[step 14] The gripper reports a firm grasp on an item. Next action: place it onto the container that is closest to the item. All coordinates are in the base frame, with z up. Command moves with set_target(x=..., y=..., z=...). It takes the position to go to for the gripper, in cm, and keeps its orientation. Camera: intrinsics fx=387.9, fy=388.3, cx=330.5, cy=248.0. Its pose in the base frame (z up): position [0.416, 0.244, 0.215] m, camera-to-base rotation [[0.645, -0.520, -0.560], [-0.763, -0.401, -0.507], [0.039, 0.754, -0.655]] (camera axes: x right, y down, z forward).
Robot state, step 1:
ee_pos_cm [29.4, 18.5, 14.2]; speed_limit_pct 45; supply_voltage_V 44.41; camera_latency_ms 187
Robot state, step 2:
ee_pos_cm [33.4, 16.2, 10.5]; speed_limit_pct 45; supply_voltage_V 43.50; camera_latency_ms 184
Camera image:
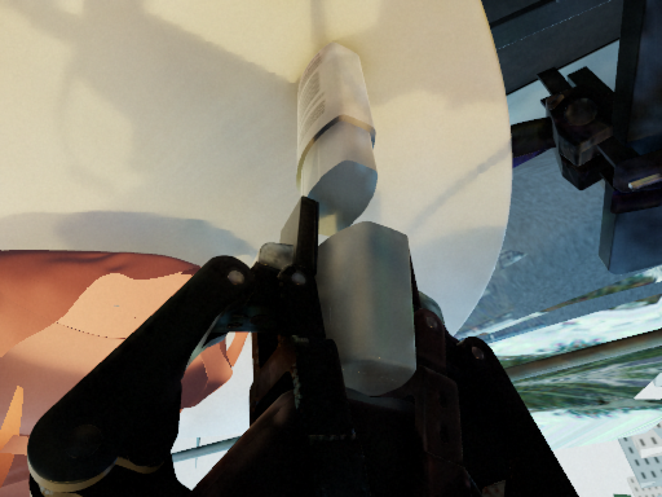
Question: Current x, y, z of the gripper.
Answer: [33.4, 16.2, 10.5]
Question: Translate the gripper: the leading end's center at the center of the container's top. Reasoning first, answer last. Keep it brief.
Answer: Now at [33.4, 16.2, 10.5]
Move by [-0.1, 0.5, -2.8]
x: 33.4 - 0.1 = 33.3
y: 16.2 + 0.5 = 16.7
z: 10.5 - 2.8 = 7.7
Final answer: set_target(x=33.3, y=16.7, z=7.7)
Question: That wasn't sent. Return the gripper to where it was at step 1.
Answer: set_target(x=29.4, y=18.5, z=14.2)
